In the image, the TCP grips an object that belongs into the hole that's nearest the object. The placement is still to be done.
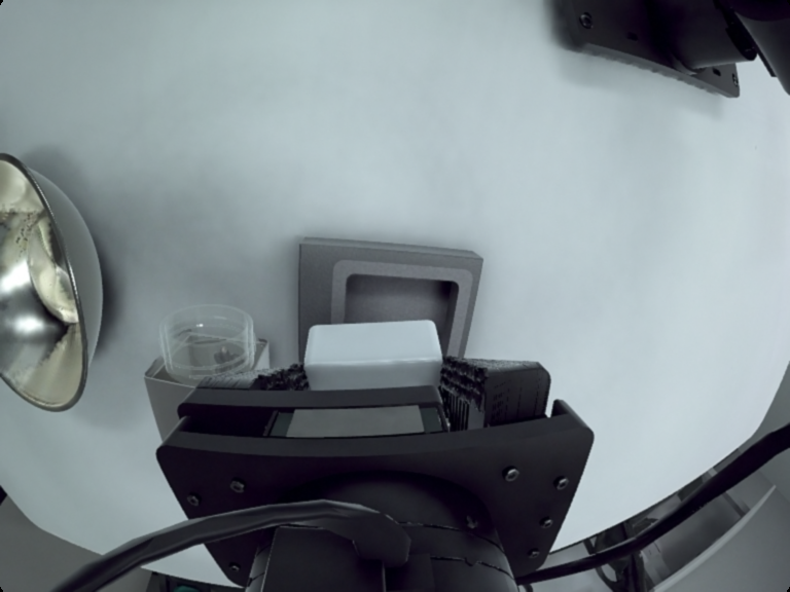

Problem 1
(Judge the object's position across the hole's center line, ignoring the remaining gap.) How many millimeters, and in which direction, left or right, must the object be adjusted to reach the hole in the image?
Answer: 15.7 mm, right
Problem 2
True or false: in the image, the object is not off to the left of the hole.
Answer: False
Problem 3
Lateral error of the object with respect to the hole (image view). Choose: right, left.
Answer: Left
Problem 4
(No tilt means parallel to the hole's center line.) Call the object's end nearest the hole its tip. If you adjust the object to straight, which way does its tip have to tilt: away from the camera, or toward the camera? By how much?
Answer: Away from the camera, 17 degrees
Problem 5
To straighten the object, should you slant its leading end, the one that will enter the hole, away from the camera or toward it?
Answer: away
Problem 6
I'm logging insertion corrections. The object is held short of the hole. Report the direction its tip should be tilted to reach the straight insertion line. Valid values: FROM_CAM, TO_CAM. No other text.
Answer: FROM_CAM
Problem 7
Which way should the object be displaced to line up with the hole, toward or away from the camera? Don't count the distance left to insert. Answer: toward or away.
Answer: toward
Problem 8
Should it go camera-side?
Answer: Yes.
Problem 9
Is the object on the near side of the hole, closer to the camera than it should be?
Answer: No
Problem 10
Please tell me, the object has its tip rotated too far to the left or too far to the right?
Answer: Too far to the right.
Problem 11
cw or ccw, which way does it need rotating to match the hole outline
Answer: cw
